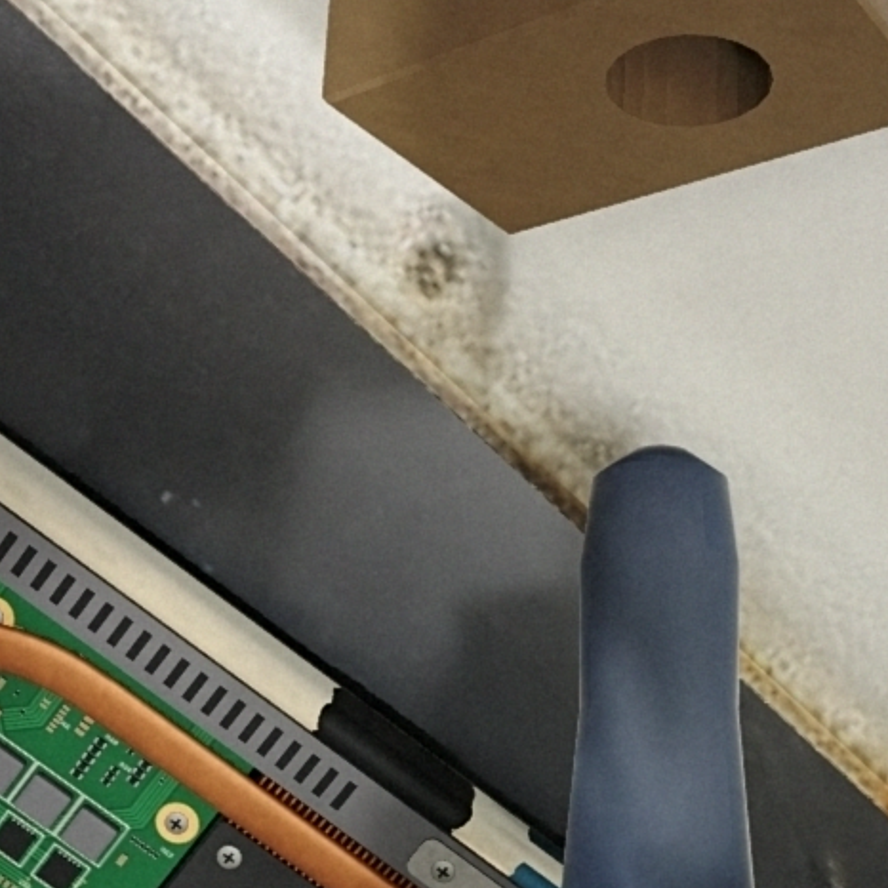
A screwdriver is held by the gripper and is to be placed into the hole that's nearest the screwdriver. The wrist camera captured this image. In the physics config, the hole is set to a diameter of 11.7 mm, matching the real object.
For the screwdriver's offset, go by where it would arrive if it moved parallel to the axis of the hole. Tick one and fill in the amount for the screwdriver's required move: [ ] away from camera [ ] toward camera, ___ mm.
Toward camera, 3.9 mm
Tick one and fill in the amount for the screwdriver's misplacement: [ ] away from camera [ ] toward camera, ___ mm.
Away from camera, 3.9 mm
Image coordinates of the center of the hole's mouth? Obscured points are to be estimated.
(688, 82)
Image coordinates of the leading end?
(660, 455)
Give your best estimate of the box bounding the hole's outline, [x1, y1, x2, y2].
[605, 35, 772, 126]
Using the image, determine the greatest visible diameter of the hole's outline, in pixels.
167
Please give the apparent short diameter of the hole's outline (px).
91
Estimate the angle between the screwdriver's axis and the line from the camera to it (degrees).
70
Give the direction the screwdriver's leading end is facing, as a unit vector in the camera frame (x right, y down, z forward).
[0.03, -0.96, 0.28]
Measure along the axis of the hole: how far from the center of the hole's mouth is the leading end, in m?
0.0266 m
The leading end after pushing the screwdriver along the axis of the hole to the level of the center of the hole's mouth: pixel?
(665, 112)
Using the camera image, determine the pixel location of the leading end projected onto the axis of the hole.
(685, 434)
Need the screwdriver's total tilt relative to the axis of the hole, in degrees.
1
